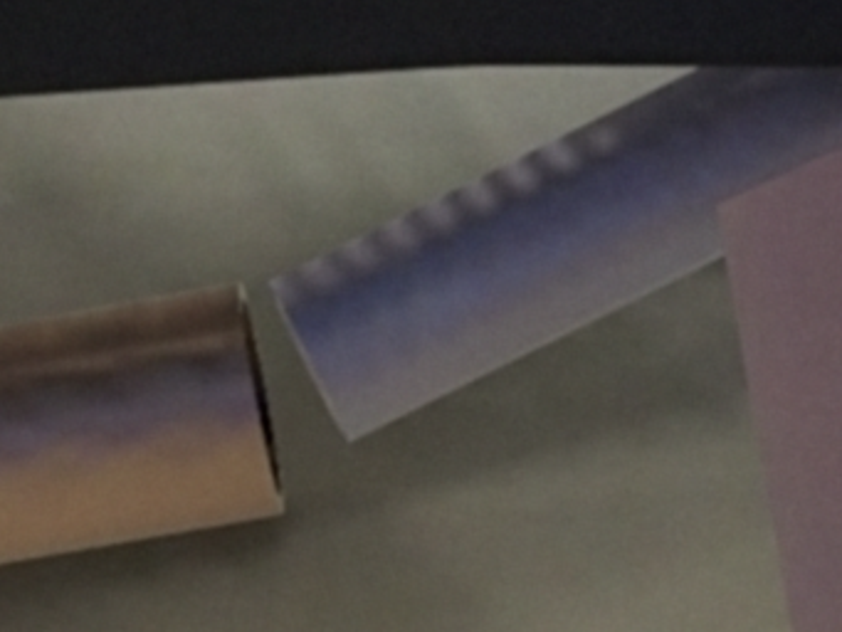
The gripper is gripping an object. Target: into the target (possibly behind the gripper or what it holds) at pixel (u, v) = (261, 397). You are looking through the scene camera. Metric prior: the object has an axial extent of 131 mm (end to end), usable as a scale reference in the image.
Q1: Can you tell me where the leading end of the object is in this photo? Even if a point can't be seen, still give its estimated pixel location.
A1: [307, 362]
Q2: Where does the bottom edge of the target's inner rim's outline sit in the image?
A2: [279, 498]
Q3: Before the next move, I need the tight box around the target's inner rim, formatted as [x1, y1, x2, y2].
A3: [242, 298, 280, 497]
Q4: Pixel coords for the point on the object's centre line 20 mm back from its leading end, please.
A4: [630, 203]
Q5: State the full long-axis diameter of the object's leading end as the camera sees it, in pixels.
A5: 178
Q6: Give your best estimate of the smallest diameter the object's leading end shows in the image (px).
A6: 7
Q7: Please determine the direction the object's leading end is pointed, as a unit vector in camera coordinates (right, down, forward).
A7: [-0.90, 0.44, 0.02]
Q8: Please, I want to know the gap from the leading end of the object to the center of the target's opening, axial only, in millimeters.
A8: 2.9
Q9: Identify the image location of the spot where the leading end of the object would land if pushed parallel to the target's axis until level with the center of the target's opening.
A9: [255, 372]
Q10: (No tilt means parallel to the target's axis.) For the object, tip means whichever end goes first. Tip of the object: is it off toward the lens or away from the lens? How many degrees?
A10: Toward the lens, 5°
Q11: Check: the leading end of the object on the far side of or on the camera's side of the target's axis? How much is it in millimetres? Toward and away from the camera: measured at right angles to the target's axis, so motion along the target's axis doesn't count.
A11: Can't tell exactly from this view: somewhere between 9.0 mm to the camera's side and 1.0 mm to the far side. A closer look or another angle would help.
